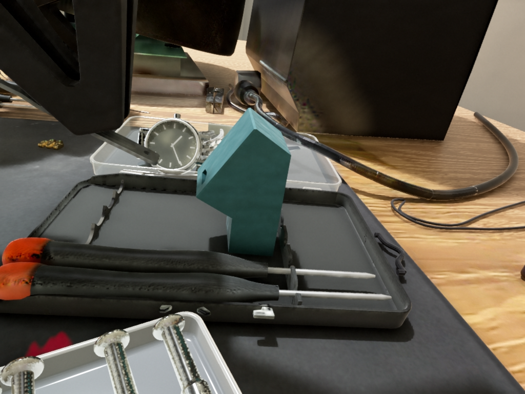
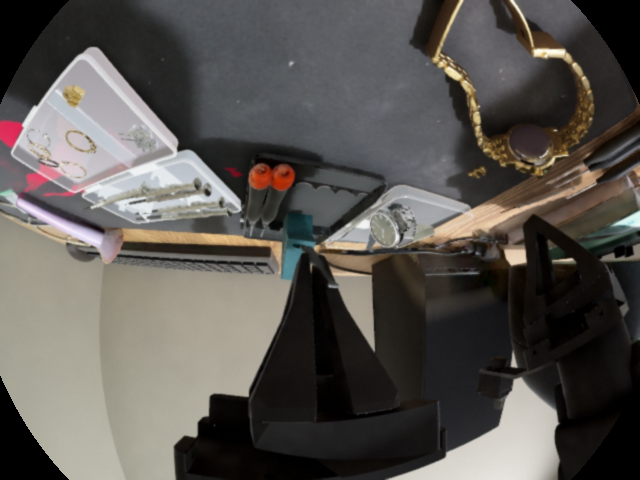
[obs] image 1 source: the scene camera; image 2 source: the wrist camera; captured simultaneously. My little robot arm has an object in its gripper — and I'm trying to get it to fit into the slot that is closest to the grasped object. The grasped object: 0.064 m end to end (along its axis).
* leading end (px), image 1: (158, 160)
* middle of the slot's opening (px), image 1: (204, 175)
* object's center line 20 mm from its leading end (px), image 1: (97, 130)
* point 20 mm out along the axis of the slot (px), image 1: (151, 143)
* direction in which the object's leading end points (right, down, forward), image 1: [0.82, 0.42, 0.39]
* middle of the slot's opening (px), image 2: (298, 246)
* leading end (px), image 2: (305, 246)
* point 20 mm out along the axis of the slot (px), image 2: (301, 257)
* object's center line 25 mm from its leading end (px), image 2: (313, 257)
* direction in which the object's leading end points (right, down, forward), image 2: [-0.21, -0.19, 0.96]
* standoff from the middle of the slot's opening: 14.9 mm
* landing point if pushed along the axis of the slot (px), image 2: (303, 239)
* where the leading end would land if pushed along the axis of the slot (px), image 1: (195, 182)
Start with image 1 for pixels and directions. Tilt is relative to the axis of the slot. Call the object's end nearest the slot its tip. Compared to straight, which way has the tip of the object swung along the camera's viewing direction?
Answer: Toward the camera
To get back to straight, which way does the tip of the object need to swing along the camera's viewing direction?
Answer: Away from the camera
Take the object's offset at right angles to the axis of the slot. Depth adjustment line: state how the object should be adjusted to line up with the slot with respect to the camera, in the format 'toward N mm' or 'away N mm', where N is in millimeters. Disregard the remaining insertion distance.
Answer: toward 4.2 mm
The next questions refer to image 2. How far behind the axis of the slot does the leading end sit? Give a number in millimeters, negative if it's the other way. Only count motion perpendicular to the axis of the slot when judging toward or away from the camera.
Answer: -3.6
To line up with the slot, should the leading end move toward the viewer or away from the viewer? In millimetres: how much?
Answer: 3.6 mm away
